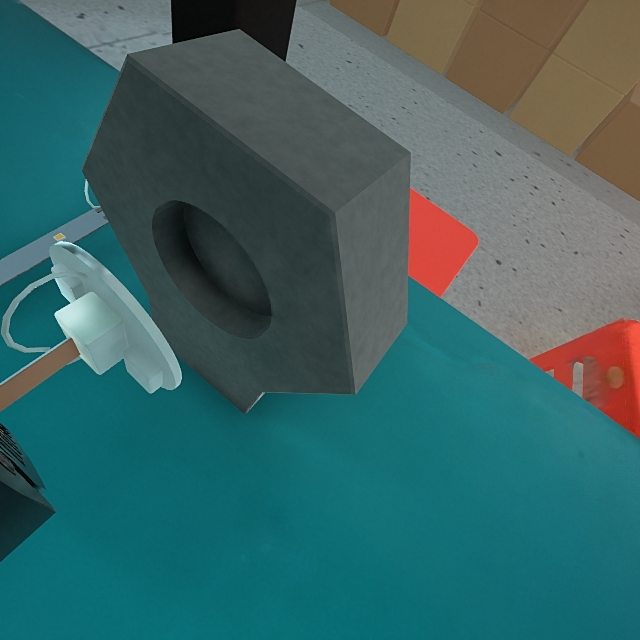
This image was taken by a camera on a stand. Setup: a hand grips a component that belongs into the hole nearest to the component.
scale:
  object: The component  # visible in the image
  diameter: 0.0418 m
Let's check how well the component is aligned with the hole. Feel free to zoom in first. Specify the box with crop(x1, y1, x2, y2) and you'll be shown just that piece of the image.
crop(0, 30, 390, 420)
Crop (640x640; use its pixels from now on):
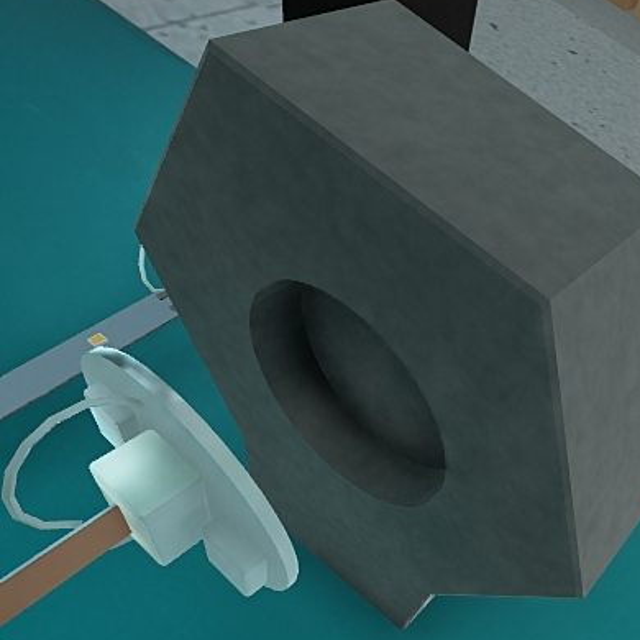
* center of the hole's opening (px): (343, 404)
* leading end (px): (199, 473)
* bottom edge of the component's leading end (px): (291, 581)
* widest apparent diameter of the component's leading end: 304 px
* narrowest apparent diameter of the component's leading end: 67 px
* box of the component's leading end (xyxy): [96, 345, 300, 581]
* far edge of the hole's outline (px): (299, 433)
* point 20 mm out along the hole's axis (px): (245, 475)
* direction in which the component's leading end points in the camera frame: [0.60, -0.59, 0.54]
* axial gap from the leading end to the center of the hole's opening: 24.0 mm
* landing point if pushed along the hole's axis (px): (322, 389)
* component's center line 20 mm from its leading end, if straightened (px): (65, 565)

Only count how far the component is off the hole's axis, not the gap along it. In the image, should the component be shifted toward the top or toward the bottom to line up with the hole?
Toward the bottom

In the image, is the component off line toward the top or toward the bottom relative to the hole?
Toward the top

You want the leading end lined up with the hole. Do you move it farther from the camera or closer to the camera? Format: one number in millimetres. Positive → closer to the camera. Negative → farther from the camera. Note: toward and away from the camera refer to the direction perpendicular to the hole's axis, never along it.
2.8

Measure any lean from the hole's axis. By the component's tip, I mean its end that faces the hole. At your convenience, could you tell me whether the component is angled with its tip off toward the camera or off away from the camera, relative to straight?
Toward
